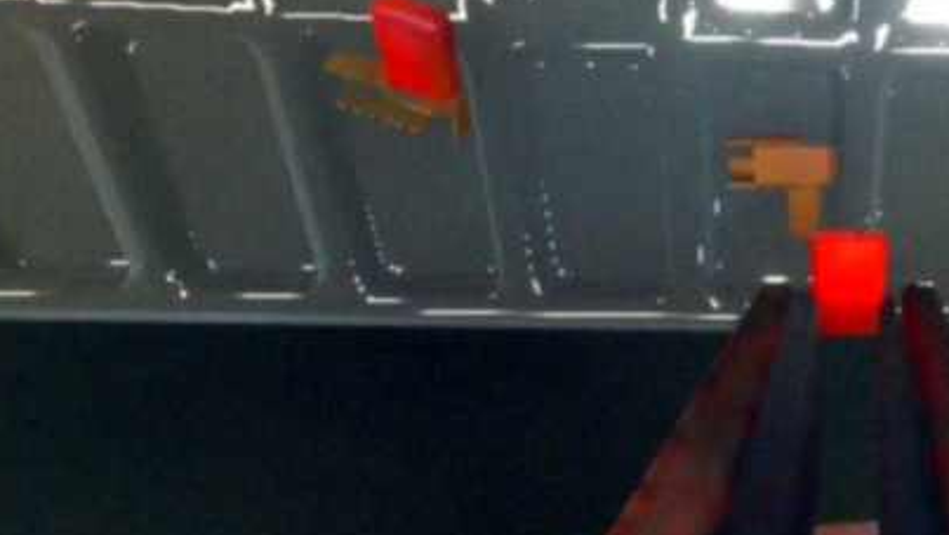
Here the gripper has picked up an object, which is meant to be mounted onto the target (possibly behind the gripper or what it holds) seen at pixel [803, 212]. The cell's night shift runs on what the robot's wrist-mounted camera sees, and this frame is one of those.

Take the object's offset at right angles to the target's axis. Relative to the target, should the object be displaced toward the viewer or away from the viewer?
Toward the viewer

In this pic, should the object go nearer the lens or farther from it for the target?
Nearer
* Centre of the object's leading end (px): x=848, y=276
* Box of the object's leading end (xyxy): [813, 229, 884, 321]
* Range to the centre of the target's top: 9.9 cm
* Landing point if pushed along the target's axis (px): x=833, y=211
